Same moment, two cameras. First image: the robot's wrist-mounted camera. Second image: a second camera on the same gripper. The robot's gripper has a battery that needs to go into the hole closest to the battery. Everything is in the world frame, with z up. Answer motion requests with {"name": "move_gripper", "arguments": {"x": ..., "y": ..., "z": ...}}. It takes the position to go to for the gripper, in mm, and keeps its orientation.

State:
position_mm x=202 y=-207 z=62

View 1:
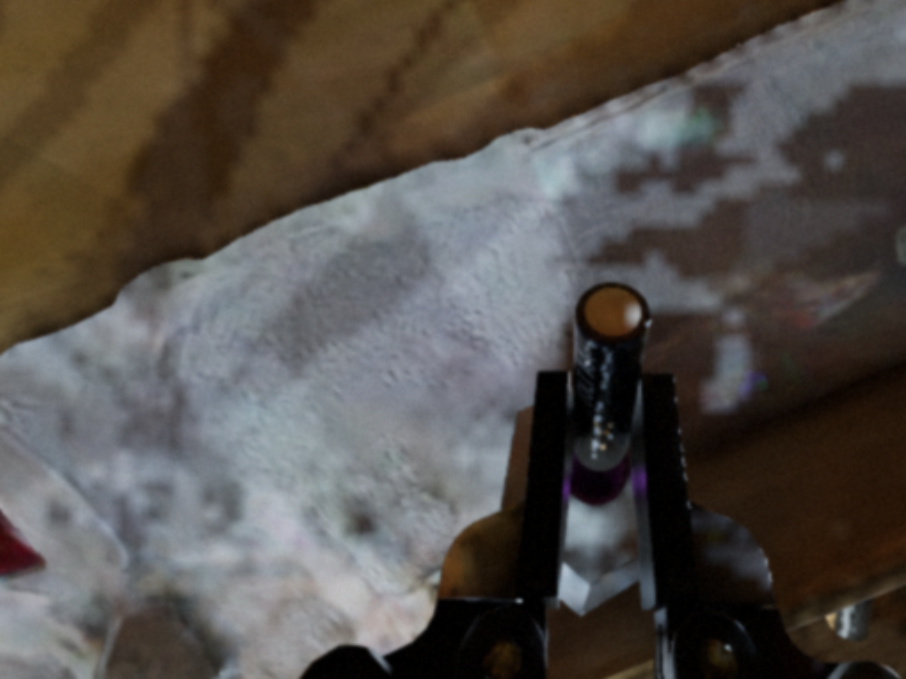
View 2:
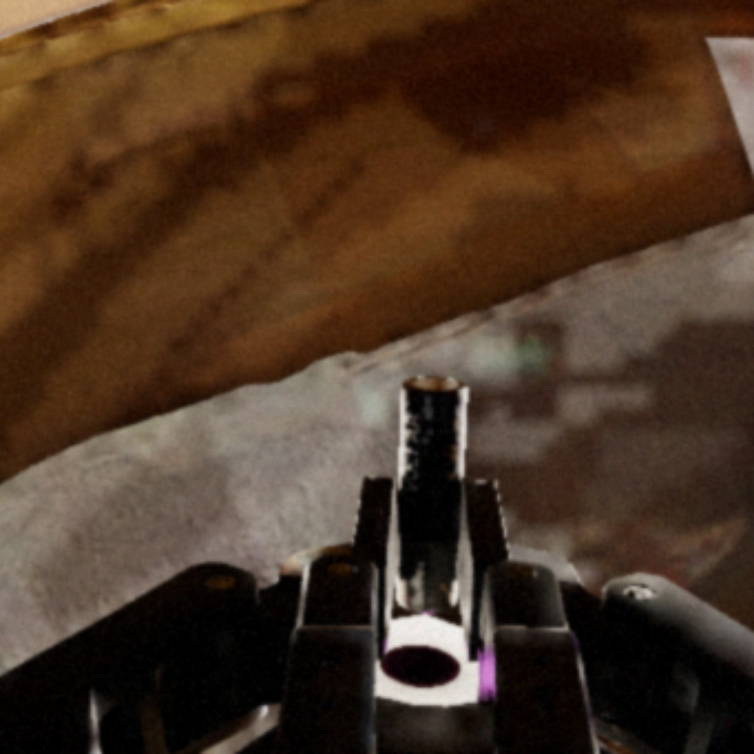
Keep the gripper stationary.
{"name": "move_gripper", "arguments": {"x": 202, "y": -207, "z": 62}}
